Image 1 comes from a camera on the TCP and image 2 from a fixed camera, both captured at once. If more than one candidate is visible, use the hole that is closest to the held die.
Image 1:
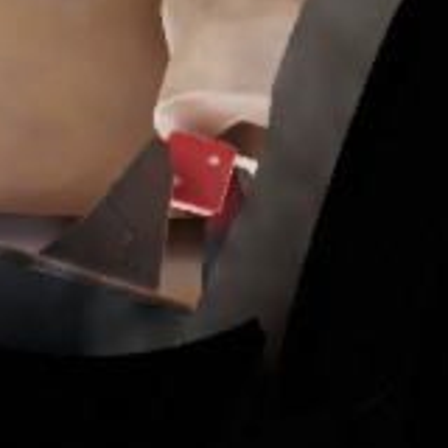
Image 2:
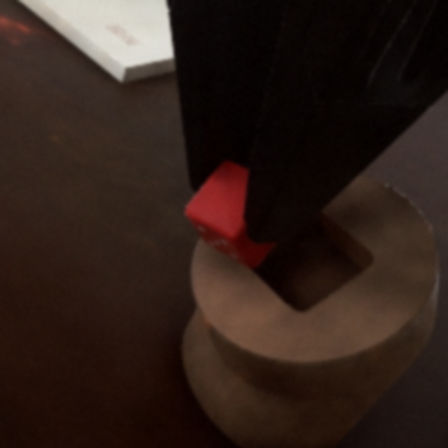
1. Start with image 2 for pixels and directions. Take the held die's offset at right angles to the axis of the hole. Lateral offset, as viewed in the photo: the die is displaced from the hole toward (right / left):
Left
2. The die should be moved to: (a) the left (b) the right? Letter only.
b
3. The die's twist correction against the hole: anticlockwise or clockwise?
The twist correction is clockwise.
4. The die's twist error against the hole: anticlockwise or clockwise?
The twist error is anticlockwise.
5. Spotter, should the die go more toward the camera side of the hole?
Yes
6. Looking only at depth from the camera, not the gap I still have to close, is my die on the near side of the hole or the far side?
It's on the far side.
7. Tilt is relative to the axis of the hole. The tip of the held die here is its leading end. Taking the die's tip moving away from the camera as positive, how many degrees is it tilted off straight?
6°
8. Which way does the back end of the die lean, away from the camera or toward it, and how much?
Toward the camera, 6 degrees.
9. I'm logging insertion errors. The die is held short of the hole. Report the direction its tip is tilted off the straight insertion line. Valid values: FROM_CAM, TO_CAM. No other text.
FROM_CAM
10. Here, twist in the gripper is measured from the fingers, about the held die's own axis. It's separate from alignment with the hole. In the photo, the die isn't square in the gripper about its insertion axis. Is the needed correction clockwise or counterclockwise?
Clockwise
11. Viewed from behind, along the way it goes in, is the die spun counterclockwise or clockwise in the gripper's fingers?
counterclockwise
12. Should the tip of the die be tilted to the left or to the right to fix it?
The tip should be tilted to the left.
